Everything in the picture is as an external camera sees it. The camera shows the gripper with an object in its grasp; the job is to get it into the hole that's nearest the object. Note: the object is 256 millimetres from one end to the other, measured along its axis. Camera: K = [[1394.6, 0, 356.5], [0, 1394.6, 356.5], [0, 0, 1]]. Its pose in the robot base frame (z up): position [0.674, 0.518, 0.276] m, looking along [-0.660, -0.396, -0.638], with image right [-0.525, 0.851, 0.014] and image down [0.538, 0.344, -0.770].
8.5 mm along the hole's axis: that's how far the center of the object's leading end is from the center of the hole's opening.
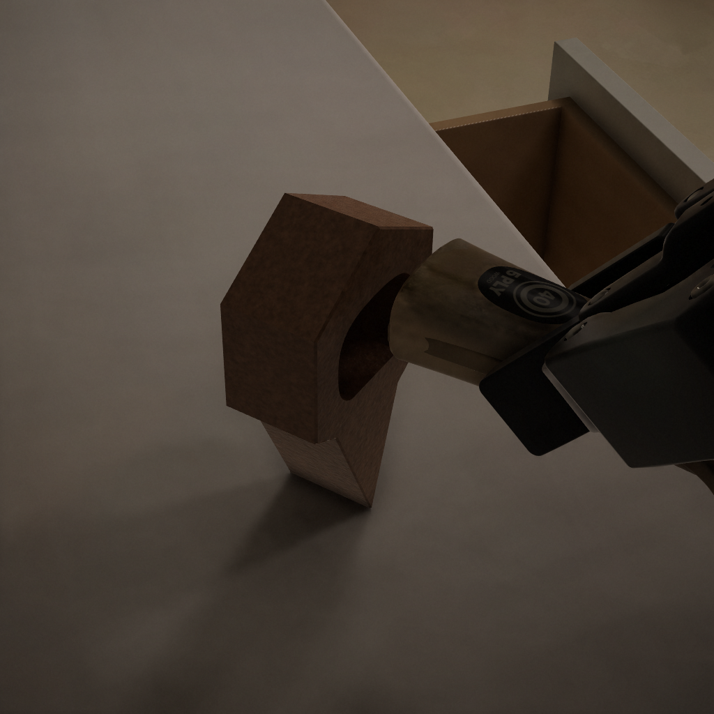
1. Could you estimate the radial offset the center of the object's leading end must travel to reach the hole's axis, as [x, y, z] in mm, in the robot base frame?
[7.5, 0.0, -11.0]
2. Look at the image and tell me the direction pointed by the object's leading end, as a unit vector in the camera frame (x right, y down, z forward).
[-0.81, -0.37, 0.44]
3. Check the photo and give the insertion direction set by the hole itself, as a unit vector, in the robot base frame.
[0.00, -1.00, 0.00]
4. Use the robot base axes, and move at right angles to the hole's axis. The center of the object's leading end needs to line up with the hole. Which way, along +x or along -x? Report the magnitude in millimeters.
+x, 7.5 mm
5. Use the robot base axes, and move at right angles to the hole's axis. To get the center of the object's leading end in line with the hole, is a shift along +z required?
No
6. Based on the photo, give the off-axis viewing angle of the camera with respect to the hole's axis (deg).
67.1°
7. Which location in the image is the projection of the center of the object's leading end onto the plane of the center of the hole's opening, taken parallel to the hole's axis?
[393, 282]
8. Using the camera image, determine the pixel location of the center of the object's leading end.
[424, 294]
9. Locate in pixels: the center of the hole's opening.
[376, 333]
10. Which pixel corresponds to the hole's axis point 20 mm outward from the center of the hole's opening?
[448, 361]
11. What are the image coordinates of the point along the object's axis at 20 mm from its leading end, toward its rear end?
[495, 324]
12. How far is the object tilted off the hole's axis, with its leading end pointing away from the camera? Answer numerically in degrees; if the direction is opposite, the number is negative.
3.2
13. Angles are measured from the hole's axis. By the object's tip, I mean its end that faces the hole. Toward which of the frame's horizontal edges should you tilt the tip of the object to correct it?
Toward the bottom edge
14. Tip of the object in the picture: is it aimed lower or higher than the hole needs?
higher
